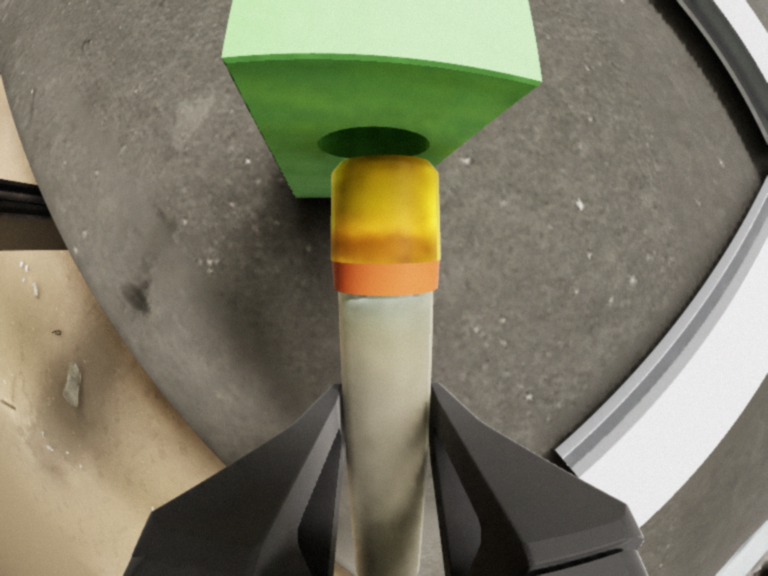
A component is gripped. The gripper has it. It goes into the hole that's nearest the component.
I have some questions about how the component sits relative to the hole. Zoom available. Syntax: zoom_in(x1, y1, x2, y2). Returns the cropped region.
zoom_in(160, 80, 620, 540)
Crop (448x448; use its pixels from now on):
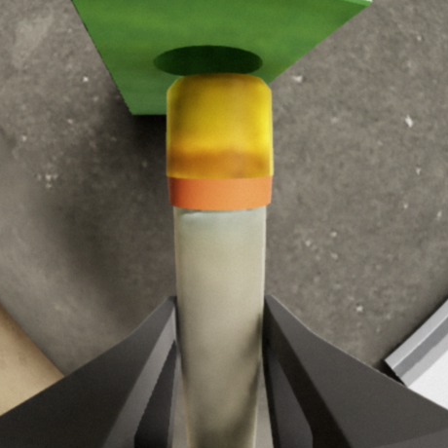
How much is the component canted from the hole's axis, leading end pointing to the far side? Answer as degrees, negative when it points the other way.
-5
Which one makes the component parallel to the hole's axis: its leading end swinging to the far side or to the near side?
Far side
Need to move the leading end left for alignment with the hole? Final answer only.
Yes
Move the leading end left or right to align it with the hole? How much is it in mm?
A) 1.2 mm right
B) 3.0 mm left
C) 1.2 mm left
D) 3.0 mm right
B
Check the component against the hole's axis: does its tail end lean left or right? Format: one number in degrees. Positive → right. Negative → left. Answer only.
+1
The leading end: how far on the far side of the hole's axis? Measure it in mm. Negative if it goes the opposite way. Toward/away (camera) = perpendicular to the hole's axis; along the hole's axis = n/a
-0.5
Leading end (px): [218, 81]
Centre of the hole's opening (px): [208, 63]
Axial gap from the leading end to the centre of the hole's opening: 5.1 mm
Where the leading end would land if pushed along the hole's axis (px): [218, 63]
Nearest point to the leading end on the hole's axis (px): [207, 81]
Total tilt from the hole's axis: 5°
